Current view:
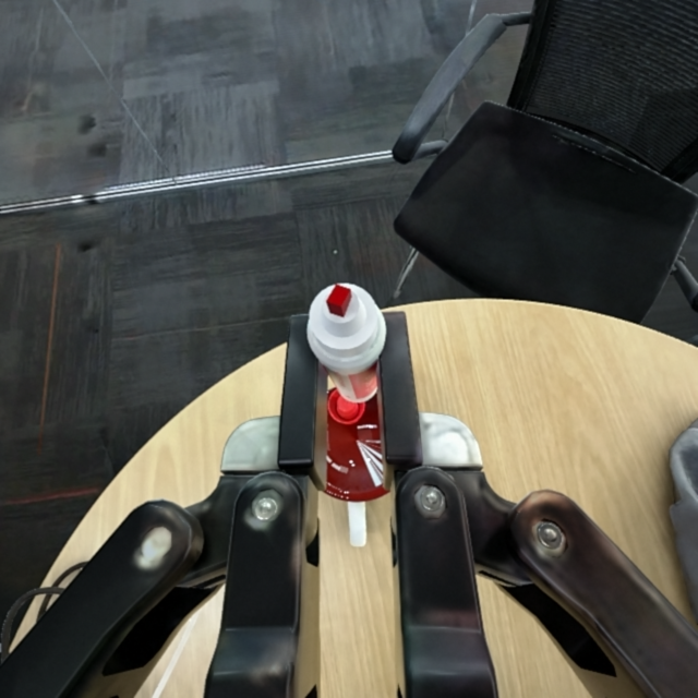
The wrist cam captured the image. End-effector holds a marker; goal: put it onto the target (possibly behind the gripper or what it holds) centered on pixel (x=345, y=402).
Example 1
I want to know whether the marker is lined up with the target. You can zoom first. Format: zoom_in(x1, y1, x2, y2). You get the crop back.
zoom_in(300, 350, 410, 460)
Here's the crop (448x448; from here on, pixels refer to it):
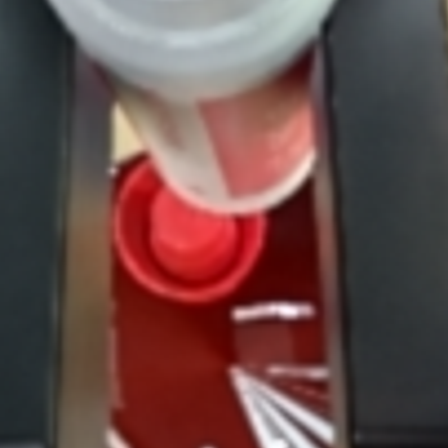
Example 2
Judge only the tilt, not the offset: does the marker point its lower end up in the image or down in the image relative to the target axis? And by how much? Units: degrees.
Up, 6°
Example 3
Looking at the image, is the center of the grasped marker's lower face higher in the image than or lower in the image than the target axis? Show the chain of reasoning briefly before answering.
Lower end at [233, 128], target at [186, 214]
Gap along the axis ≈ 27.3 mm
Pushed straight on, it lands at [240, 179]
Its miss has a component of 34.5 px up in the image
Scale that way ≈ 8.1 px/mm
Offset = 34.5 / 8.1 = 4.3 mm
Answer: Higher
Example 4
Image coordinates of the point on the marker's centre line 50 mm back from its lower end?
[216, 47]
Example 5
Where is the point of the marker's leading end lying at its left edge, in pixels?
[148, 129]
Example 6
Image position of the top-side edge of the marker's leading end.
[233, 44]
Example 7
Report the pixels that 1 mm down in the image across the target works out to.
8.2
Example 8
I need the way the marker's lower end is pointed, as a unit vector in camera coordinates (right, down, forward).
[0.05, 0.20, 0.98]
